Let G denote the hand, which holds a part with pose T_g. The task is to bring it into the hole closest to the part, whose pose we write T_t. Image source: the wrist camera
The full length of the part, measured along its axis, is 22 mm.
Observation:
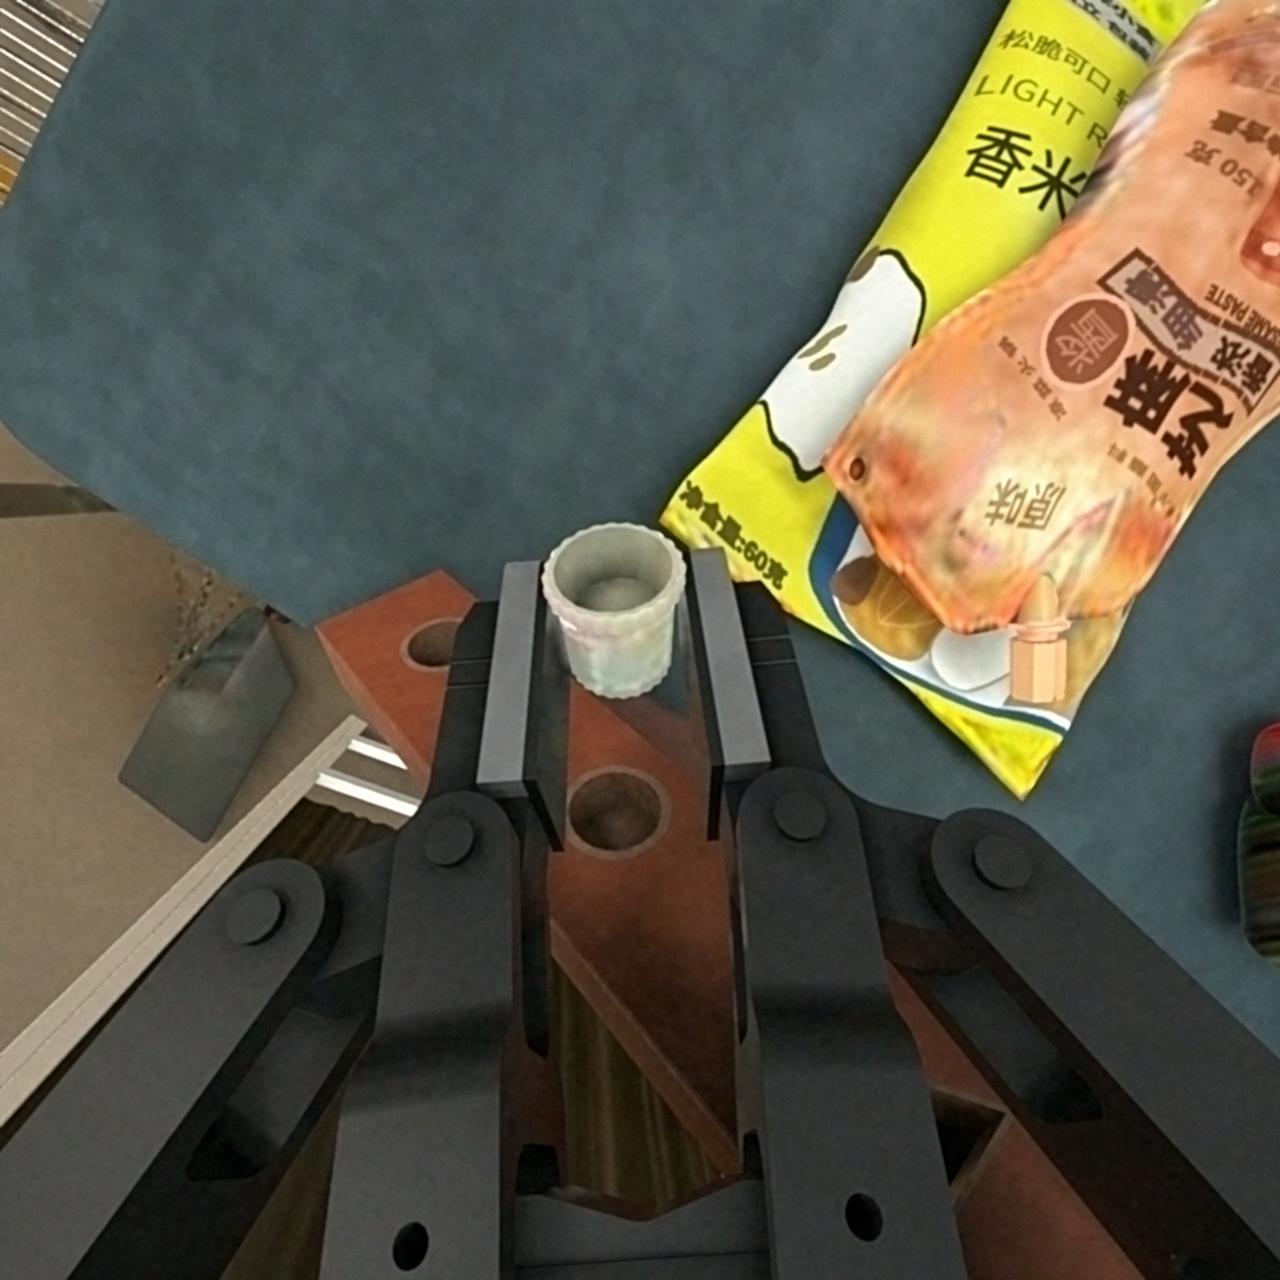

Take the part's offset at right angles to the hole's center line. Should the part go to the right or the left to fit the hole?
It should go to the left.
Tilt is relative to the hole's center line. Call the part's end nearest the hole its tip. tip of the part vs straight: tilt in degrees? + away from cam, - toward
+10°
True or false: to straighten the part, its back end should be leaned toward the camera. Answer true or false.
false
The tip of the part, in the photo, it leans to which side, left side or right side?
right
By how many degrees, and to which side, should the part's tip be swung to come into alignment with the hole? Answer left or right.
2 degrees, left
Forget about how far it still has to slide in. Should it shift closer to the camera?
Yes
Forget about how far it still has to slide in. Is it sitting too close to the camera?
No
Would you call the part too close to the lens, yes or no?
No
